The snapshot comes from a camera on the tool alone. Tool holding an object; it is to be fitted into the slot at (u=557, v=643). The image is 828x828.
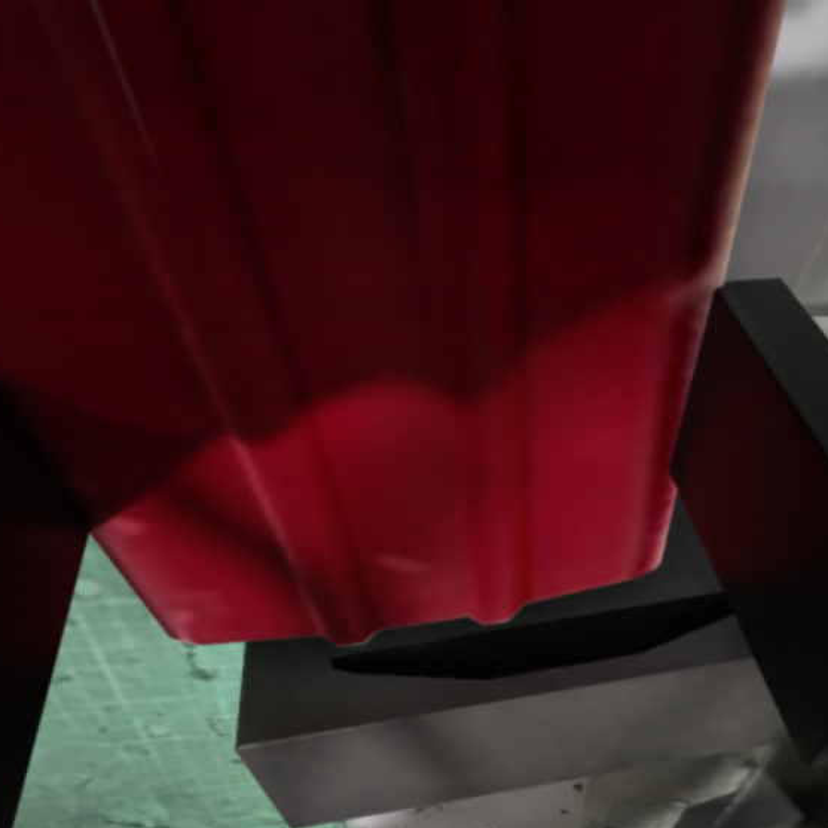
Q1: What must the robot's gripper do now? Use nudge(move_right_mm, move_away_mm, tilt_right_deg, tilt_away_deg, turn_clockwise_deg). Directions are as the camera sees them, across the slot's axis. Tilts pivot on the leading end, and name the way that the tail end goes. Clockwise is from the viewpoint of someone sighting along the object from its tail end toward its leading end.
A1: nudge(17.3, 2.1, -2, 6, 0)

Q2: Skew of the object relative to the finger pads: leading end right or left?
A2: right

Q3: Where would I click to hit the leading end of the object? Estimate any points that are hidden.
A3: x=423, y=618

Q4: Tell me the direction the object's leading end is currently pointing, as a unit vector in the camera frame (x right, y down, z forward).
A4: [0.04, 0.59, 0.81]

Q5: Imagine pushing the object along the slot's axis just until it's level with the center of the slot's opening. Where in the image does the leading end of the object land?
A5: x=436, y=672
